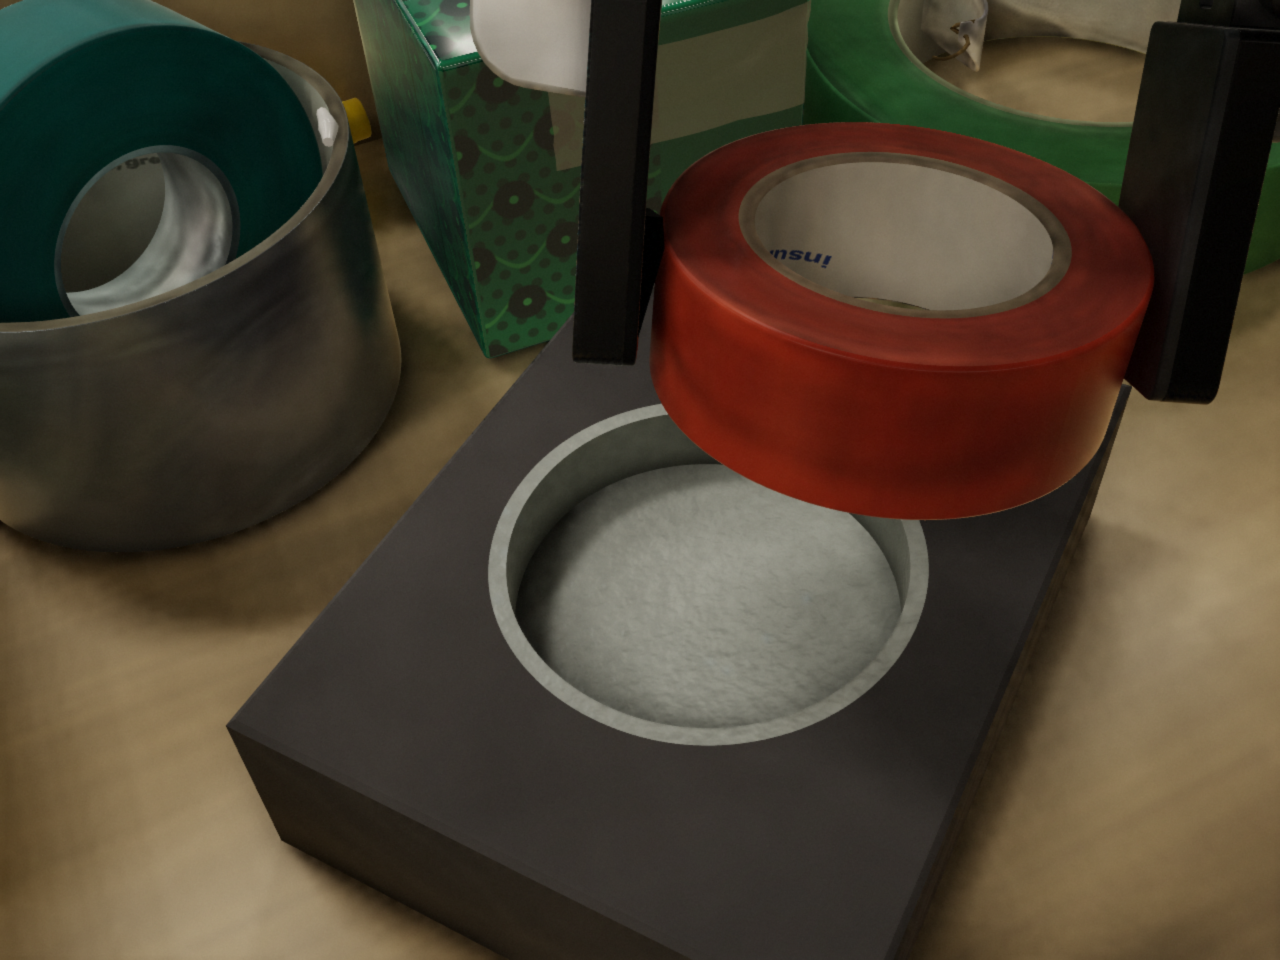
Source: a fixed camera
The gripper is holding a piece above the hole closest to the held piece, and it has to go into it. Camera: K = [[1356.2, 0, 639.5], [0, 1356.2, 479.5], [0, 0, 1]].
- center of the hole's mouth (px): (707, 553)
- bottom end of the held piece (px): (876, 372)
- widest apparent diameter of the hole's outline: 404 px
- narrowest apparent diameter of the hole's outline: 315 px
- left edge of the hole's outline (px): (509, 539)
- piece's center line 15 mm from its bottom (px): (897, 260)
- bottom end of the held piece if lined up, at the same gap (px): (707, 380)
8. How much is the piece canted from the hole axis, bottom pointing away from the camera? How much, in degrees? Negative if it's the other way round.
-9
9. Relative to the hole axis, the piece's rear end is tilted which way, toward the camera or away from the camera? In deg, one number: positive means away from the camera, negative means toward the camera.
9
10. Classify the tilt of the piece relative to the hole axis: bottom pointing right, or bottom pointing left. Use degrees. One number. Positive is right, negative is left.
-4
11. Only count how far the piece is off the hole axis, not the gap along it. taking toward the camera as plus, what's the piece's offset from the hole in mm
-3.0 mm
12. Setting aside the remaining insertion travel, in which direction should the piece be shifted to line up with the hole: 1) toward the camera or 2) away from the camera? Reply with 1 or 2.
1
